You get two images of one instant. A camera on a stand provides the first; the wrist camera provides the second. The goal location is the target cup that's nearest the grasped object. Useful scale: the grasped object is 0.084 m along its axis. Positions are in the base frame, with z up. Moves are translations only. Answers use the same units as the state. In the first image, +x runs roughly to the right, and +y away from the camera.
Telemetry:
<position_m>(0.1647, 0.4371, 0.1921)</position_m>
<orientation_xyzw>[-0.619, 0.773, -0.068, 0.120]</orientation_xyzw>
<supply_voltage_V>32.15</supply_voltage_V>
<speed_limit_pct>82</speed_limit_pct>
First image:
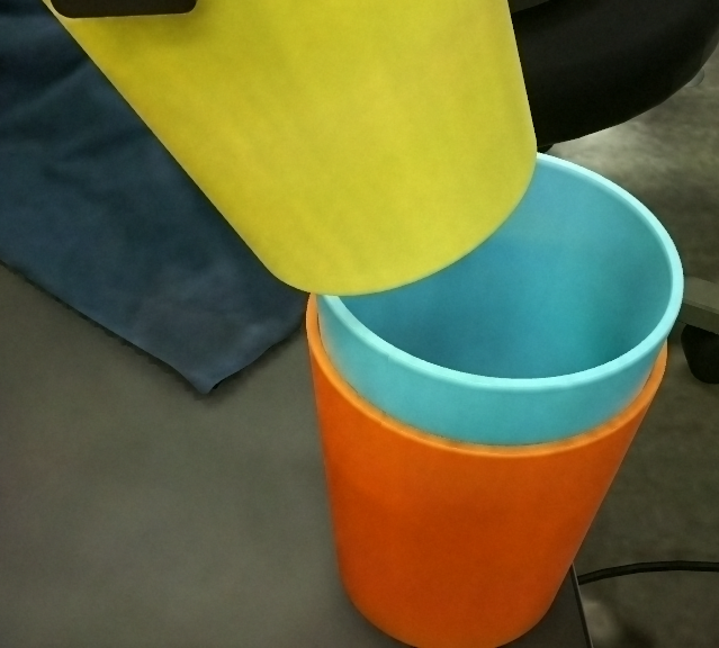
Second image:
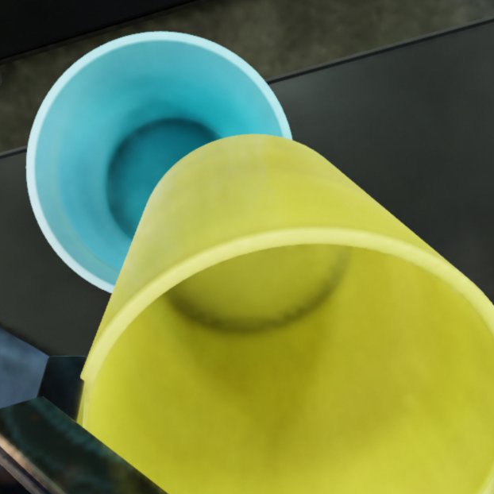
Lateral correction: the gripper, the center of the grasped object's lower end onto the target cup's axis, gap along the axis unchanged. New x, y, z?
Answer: (0.1888, 0.4584, 0.1921)
